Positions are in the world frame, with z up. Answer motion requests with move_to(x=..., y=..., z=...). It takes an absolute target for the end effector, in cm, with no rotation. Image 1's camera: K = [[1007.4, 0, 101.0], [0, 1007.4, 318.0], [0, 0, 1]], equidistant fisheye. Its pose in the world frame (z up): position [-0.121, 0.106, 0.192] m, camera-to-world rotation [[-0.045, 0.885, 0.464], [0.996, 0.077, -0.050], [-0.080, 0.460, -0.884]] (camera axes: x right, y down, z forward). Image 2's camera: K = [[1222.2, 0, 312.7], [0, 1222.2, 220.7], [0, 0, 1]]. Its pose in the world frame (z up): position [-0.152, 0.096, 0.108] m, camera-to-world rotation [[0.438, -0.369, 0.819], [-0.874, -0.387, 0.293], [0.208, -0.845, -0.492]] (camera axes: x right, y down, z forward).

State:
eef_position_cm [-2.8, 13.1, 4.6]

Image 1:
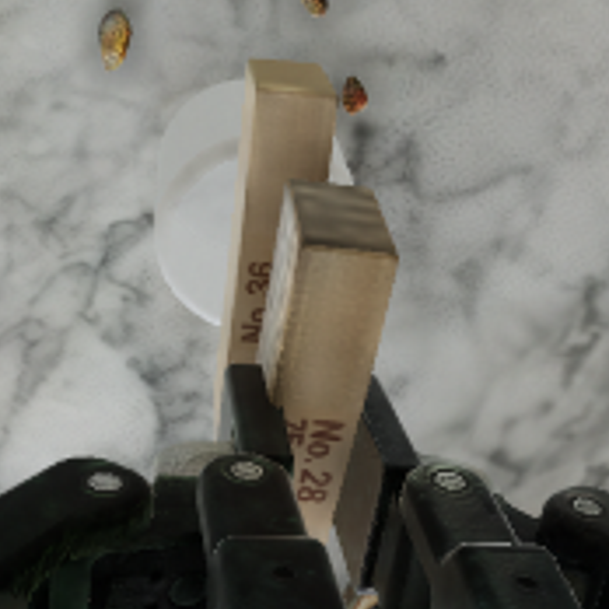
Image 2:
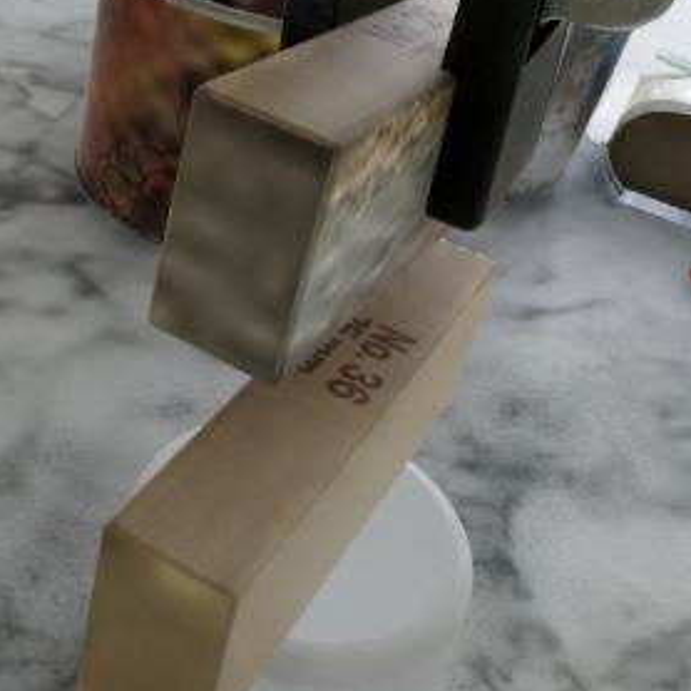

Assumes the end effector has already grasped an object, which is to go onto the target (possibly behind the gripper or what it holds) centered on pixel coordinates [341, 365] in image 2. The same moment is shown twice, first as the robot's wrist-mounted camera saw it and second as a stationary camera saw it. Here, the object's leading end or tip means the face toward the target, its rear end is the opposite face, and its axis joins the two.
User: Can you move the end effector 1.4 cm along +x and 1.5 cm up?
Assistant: move_to(x=-1.4, y=13.1, z=6.1)
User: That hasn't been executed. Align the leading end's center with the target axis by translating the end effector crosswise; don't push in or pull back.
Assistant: move_to(x=-3.9, y=12.7, z=4.6)
